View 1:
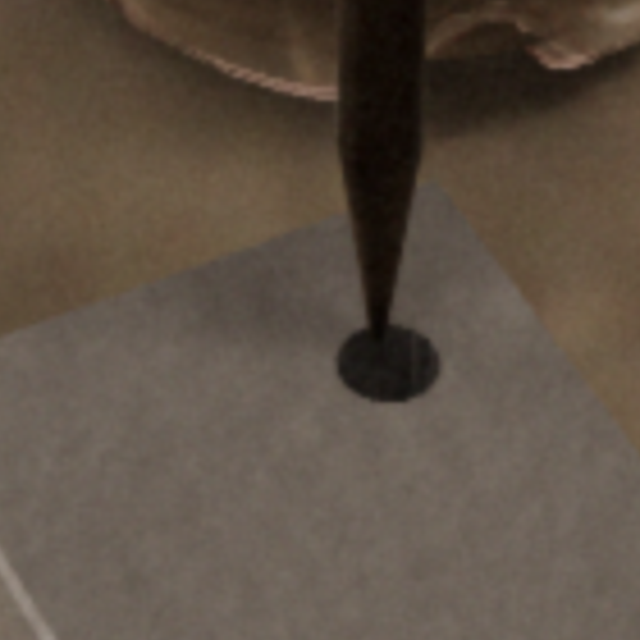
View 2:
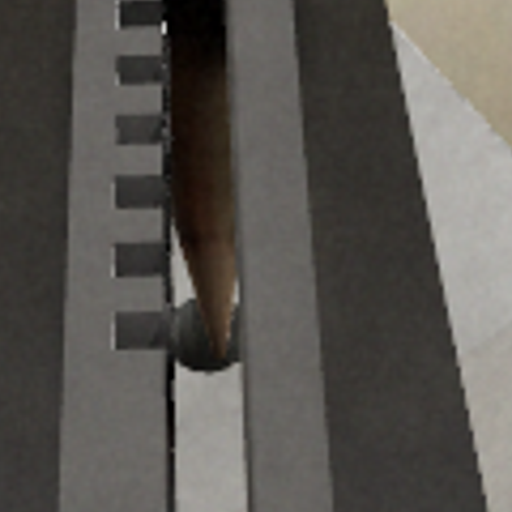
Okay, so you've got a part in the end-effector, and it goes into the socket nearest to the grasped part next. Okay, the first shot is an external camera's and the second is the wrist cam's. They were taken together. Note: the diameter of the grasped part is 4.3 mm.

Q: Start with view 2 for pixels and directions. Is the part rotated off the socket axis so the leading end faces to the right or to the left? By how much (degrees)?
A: 1 degree left

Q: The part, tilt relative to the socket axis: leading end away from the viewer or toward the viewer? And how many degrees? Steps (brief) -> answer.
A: Leading end at (219, 354)
30 mm back along its center line: (195, 57)
If it were straight, that would be at (191, 101)
The difference has a component of 44.0 px away from the viewer
At about 16.14 px/mm, that's 44.0 / 16.14 = 2.7 mm
Its upper end leans asin(2.7 / 30) = 5° that way, so its leading end points toward the viewer
Answer: 5 degrees toward

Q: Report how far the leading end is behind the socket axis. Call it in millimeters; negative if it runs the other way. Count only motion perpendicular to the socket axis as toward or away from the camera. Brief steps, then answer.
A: View 2: leading end at (219, 354), socket at (207, 333)
View 1: leading end at (377, 335), socket at (388, 363)
Let g be the gap along the axis, d the offset away from view 2's camera, and s the offset to the right in view 2
s ≈ 0.6 mm
In view 2 it looks -1.3 mm out along the axis: 0.44 g + 0.9 d = -1.3
In view 1 it looks 1.4 mm out along the axis: 0.67 g - 0.74 d = 1.4
Solving: g = 0.3 mm, d = -1.6 mm
Answer: -1.6
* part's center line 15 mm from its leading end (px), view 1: (380, 150)
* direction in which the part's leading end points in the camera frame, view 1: [0.03, 0.70, 0.71]
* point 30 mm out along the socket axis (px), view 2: (177, 79)
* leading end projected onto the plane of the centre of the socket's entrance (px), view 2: (219, 356)
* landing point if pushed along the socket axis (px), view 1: (377, 339)

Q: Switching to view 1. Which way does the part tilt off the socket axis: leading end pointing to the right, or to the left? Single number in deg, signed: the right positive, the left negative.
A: +1
